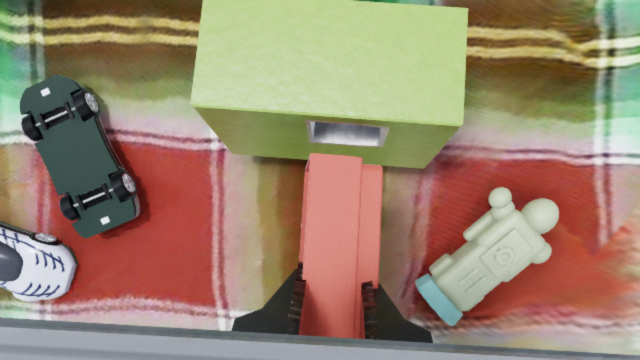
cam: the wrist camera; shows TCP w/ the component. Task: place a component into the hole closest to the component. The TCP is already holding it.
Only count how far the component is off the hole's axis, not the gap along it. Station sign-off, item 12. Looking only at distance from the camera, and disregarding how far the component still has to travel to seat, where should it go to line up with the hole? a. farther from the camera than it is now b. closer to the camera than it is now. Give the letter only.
a
